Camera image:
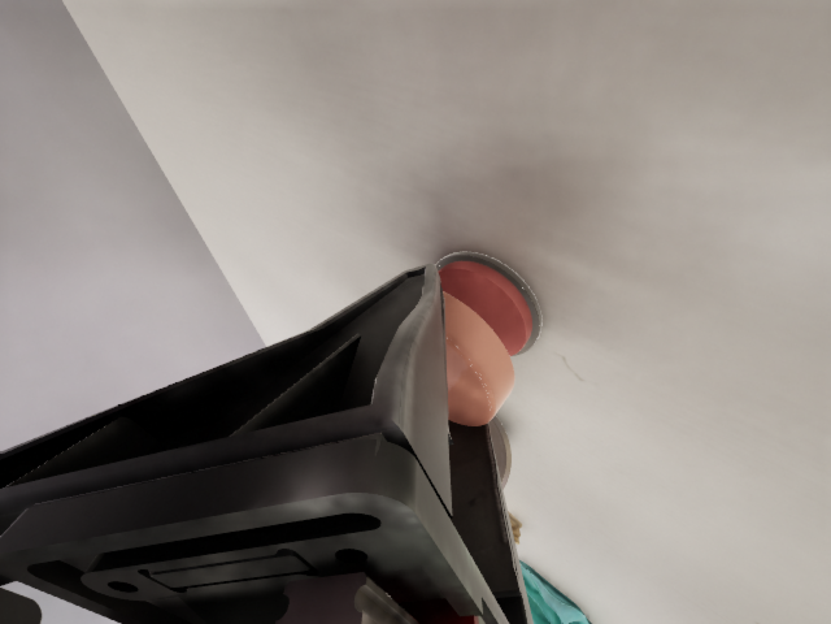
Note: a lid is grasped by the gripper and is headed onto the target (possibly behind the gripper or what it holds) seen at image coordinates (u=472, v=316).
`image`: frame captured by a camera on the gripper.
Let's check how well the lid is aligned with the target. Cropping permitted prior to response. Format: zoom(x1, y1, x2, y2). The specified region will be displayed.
zoom(310, 180, 600, 470)
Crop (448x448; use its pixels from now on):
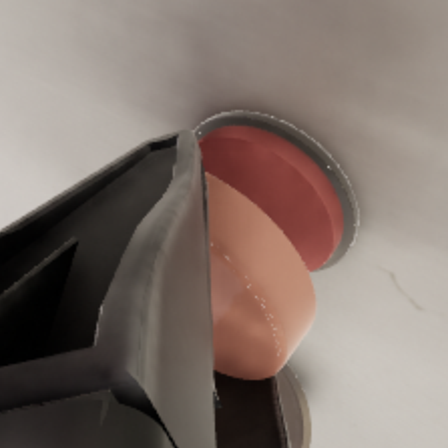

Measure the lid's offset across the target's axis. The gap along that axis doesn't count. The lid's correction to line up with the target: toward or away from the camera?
Away

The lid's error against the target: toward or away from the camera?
Toward

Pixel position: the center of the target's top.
(250, 211)

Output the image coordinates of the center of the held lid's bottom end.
(209, 257)

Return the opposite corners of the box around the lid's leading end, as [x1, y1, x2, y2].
[123, 161, 317, 341]

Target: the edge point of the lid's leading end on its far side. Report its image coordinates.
(178, 293)

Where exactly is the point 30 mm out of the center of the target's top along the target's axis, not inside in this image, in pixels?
(187, 284)

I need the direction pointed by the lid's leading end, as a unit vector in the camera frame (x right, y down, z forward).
[0.62, -0.60, 0.51]

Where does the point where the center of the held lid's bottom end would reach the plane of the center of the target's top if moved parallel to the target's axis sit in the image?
(261, 198)

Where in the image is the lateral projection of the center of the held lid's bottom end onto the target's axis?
(200, 268)
